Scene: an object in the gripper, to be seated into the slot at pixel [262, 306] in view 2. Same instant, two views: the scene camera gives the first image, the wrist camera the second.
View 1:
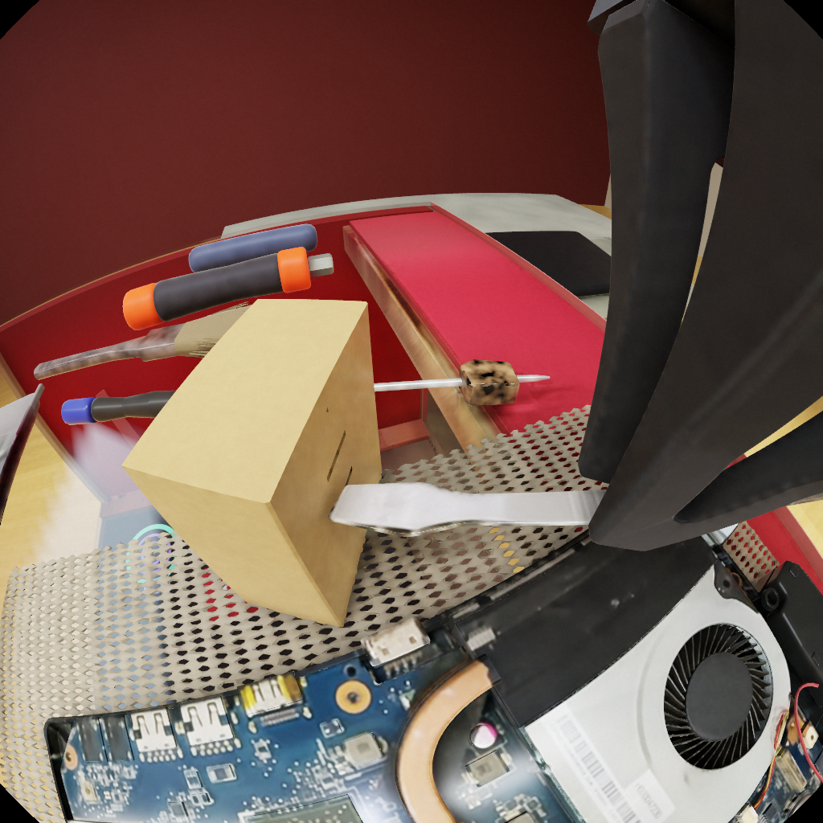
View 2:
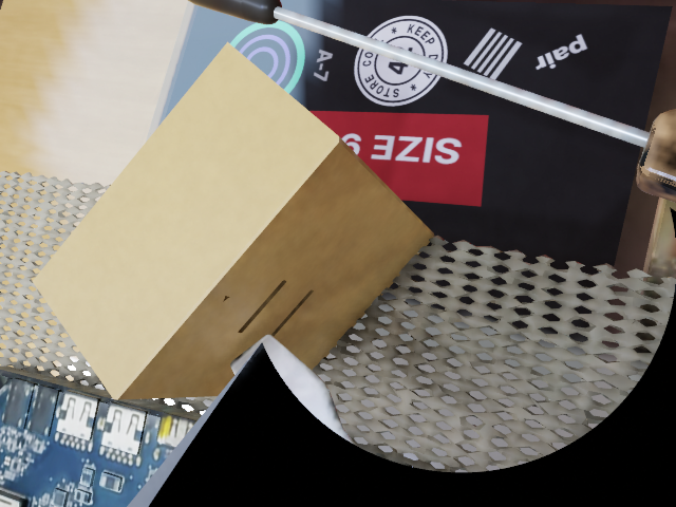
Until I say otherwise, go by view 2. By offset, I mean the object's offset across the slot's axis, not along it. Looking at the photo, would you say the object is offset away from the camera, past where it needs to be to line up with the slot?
Yes
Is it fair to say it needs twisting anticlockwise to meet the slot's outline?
Yes
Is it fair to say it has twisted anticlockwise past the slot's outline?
No
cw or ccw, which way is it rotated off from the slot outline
cw
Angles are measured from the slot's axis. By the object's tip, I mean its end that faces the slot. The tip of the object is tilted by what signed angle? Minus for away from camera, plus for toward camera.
-7.5°
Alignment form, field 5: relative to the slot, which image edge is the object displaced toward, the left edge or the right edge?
Left edge
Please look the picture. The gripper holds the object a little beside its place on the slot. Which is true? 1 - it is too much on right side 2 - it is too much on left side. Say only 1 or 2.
2
